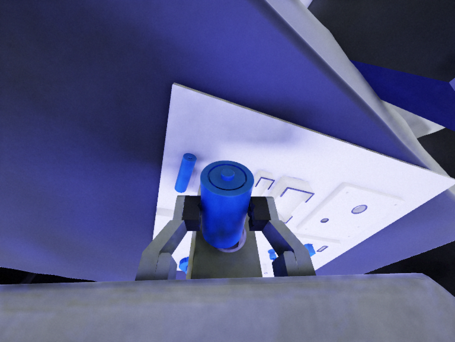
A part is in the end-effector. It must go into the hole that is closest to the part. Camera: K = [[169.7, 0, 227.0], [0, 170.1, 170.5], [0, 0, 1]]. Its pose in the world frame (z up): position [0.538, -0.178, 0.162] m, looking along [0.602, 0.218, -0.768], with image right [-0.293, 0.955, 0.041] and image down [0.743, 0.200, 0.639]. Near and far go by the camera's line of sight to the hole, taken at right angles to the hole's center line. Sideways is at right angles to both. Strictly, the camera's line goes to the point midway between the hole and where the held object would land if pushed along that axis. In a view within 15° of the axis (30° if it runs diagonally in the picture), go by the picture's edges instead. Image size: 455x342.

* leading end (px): [222, 229]
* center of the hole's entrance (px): [225, 229]
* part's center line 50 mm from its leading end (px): [226, 185]
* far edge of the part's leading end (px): [230, 213]
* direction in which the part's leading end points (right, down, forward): [-0.08, 0.77, 0.63]
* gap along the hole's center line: 11.6 mm
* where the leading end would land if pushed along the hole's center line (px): [218, 236]
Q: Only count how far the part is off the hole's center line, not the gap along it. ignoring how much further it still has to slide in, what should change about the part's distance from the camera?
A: make it farther
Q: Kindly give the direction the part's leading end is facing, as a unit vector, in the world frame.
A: [0.98, 0.22, 0.01]
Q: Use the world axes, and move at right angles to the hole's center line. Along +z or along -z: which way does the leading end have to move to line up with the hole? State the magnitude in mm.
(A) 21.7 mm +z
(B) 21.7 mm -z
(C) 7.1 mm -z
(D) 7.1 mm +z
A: C
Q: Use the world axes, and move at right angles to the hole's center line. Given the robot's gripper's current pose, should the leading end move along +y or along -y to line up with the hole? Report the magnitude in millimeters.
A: +y, 6.8 mm
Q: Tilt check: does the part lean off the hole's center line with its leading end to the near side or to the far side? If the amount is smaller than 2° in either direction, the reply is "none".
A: far side
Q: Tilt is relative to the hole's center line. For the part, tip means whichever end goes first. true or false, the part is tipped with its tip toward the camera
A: false
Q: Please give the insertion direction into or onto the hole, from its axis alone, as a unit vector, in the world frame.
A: [1.00, 0.00, 0.00]
